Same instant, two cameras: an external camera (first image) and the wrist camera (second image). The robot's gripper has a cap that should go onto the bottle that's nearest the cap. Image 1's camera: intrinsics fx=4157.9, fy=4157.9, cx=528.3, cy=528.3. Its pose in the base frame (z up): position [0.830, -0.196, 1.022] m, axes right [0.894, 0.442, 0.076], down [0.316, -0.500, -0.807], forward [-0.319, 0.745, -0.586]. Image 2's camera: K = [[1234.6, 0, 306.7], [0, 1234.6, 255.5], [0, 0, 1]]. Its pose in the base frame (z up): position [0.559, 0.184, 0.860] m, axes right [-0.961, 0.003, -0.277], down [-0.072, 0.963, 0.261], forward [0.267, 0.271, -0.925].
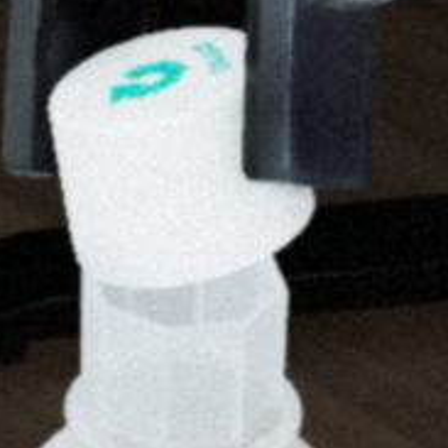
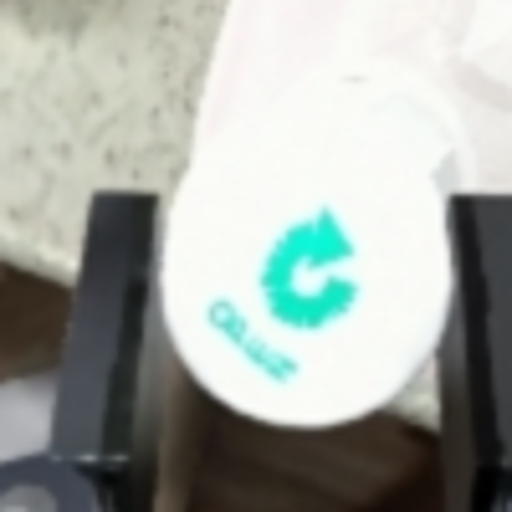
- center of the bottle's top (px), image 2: (322,207)
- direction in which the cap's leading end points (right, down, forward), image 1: [0.20, 0.84, 0.50]
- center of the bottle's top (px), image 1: (184,277)
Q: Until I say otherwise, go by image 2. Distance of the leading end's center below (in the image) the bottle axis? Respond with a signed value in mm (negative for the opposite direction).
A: 2.6
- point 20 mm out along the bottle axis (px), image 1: (188,150)
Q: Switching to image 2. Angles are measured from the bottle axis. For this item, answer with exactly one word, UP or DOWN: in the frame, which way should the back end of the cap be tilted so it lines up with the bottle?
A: DOWN
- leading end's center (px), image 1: (196,230)
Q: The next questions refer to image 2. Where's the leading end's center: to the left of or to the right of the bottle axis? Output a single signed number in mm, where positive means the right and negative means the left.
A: -0.1
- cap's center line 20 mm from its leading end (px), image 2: (310,283)
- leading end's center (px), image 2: (308,240)
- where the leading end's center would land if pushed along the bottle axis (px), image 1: (195,269)
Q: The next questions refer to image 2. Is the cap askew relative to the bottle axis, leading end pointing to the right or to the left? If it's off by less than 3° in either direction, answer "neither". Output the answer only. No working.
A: left
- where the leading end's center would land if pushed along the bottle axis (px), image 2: (321,228)
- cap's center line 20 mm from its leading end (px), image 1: (160,97)
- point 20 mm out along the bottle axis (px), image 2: (274,249)
